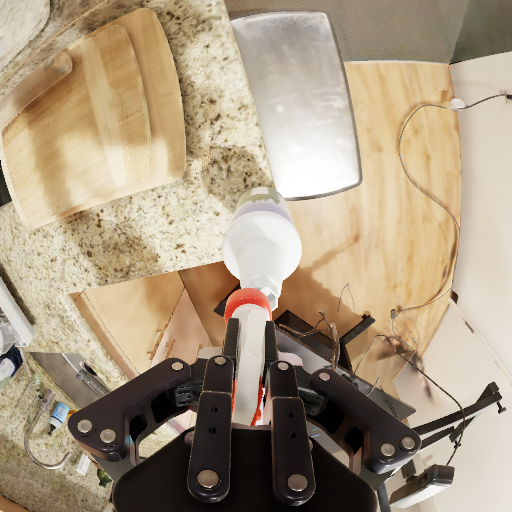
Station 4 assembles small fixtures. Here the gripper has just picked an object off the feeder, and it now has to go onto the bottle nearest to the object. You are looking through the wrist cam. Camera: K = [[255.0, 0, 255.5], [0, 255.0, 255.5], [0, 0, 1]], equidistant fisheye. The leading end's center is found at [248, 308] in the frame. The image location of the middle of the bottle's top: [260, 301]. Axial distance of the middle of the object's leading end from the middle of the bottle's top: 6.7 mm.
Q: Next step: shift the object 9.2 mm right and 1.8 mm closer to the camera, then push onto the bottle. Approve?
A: No. Swing the object's tail end 3° left and 11° farther from the camera, pivoting on its leading end. Then make that move, and slide it straight on.
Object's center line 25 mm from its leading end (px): [248, 325]
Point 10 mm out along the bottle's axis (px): [260, 309]
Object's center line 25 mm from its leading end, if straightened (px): [246, 331]
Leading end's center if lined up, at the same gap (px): [260, 306]
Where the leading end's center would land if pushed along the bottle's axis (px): [248, 302]
